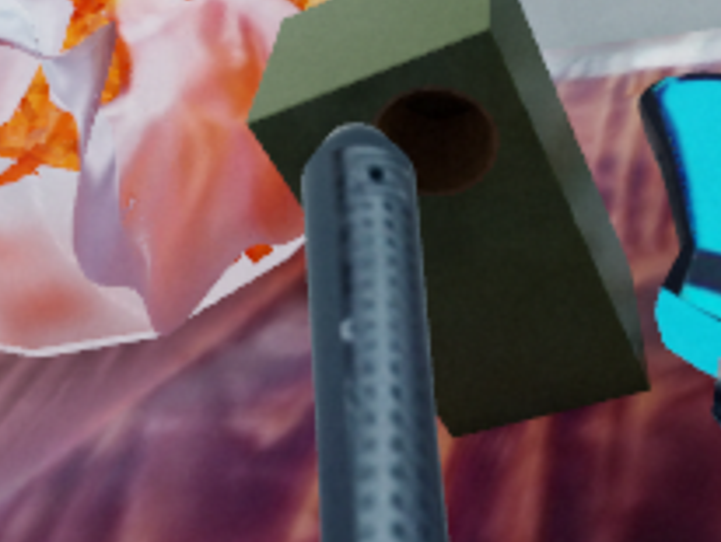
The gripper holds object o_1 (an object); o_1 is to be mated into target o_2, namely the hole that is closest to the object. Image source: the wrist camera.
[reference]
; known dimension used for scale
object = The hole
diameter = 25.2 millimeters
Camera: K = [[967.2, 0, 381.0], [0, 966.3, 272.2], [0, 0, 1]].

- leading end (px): [356, 149]
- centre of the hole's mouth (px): [433, 143]
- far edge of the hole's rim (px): [425, 191]
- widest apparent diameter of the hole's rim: 120 px
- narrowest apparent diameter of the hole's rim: 101 px
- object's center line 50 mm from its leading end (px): [362, 331]
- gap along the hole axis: 3.4 mm
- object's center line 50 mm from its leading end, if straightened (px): [326, 311]
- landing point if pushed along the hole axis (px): [358, 140]
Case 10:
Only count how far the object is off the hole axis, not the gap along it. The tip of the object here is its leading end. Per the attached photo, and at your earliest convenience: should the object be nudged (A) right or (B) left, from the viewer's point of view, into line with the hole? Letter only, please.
A
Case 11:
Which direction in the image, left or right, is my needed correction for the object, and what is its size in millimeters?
Right, 15.8 mm
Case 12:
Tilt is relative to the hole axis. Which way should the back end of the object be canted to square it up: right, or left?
It should be canted left.
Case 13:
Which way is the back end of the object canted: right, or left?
It's canted right.
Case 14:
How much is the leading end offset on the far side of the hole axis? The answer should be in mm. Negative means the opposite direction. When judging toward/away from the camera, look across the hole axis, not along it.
1.9
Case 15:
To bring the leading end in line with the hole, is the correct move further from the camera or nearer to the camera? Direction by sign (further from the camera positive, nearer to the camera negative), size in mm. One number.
-1.9
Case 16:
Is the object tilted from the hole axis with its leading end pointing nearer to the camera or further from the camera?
nearer
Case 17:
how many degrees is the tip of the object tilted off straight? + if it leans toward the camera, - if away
+5°
